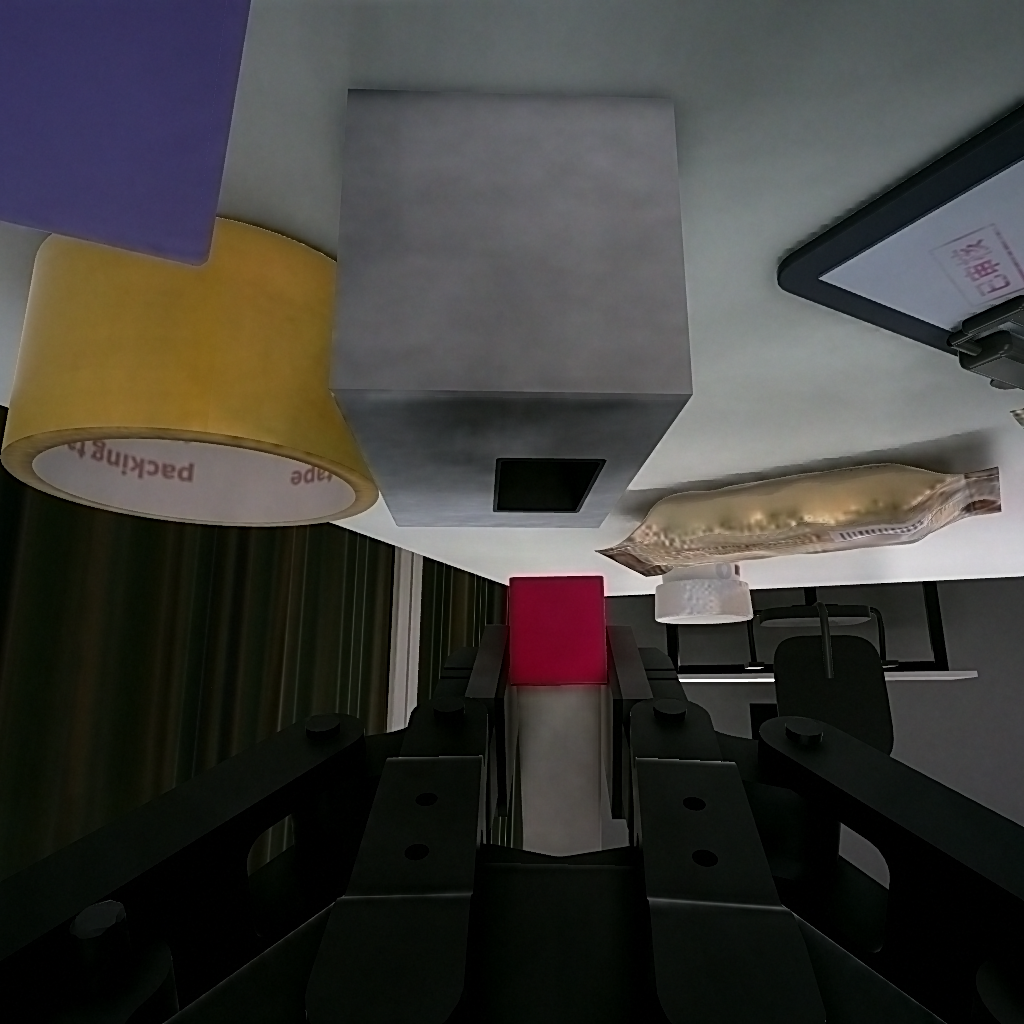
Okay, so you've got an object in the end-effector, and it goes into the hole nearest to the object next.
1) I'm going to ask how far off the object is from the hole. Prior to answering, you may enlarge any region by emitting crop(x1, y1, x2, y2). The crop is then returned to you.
crop(210, 290, 800, 880)
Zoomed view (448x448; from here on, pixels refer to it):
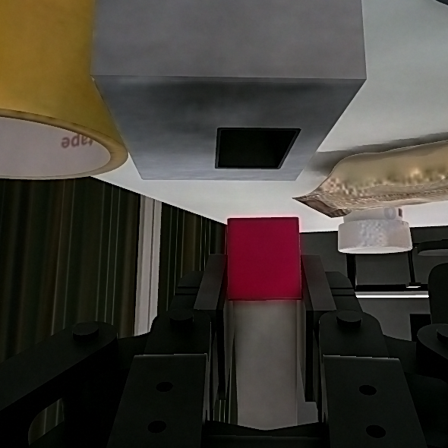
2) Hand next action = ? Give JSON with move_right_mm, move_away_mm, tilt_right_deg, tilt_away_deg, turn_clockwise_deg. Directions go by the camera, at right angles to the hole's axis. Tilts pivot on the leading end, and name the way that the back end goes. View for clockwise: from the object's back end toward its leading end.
{"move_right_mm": -2.6, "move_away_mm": 6.1, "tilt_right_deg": 0, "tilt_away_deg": -1, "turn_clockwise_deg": 6}
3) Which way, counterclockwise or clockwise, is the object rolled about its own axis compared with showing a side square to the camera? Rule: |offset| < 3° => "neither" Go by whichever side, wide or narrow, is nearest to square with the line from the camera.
neither
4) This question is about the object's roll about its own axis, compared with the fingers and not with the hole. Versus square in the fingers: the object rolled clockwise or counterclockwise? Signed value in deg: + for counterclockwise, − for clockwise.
0
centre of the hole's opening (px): (252, 151)
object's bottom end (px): (262, 226)
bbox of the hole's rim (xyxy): [217, 129, 296, 167]
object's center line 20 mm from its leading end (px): (264, 301)
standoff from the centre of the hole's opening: 23 mm
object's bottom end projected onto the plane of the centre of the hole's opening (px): (261, 145)
